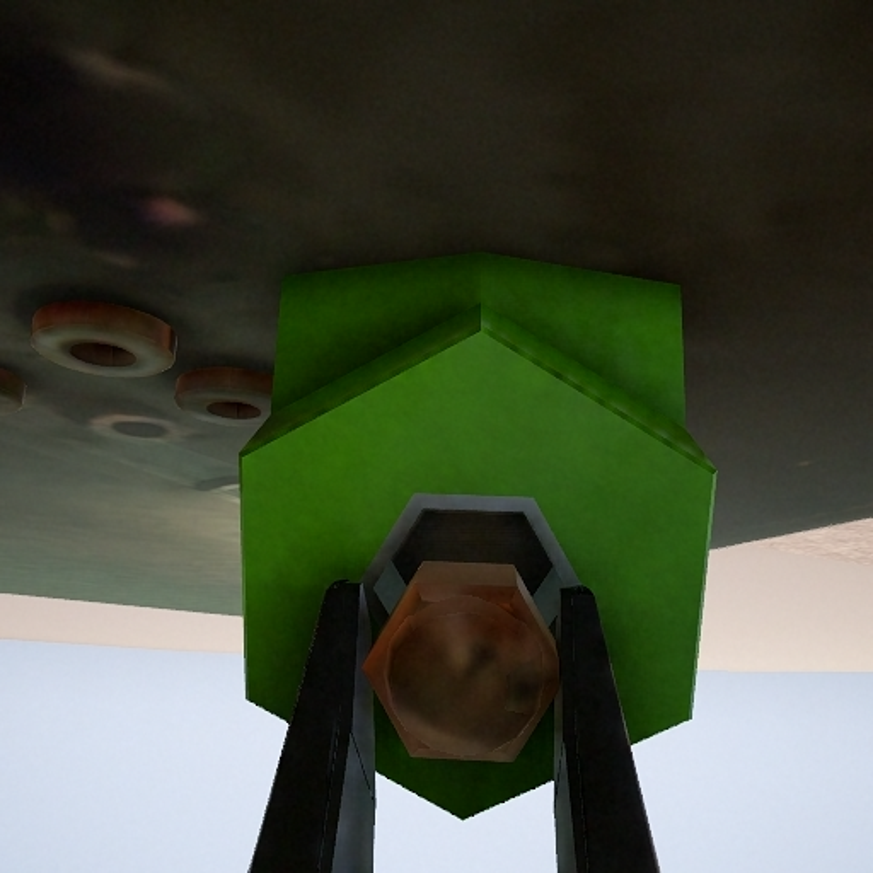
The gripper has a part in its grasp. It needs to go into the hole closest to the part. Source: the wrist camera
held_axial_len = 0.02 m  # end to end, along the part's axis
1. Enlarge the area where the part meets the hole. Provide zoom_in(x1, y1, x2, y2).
zoom_in(290, 363, 800, 873)
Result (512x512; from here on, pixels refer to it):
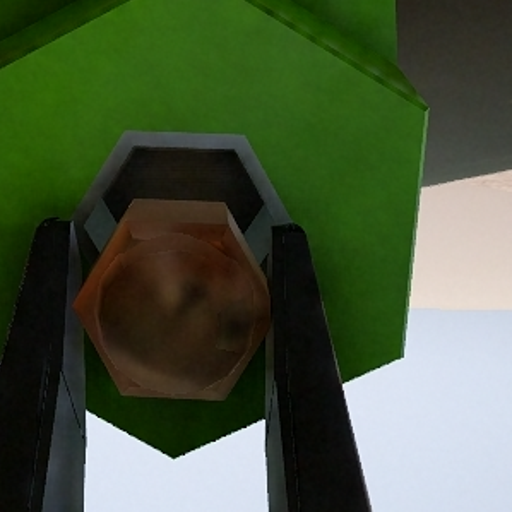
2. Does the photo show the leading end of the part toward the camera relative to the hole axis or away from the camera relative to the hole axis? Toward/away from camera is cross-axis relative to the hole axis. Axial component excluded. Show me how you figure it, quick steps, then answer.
Leading end at [177, 275], hole at [182, 229]
Gap along the axis ≈ 2.1 mm
Pushed straight in, it lands at [177, 267]
Its miss has a component of 37.8 px away from the camera
Scale that way ≈ 8.46 px/mm
Offset = 37.8 / 8.46 = 4.5 mm
=> away
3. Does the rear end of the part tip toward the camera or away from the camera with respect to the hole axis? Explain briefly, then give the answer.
If it were straight, the part would be seen about 26° from end-on
It's seen about 13° from end-on
Its rear end leans 26 - 13 = 13° toward the camera, so its leading end points away from the camera
=> toward
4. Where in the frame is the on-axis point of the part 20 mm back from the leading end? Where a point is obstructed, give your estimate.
[174, 329]
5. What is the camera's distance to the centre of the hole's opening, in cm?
11.2 cm
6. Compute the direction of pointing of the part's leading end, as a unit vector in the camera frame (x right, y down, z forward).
[0.04, -0.04, 1.00]
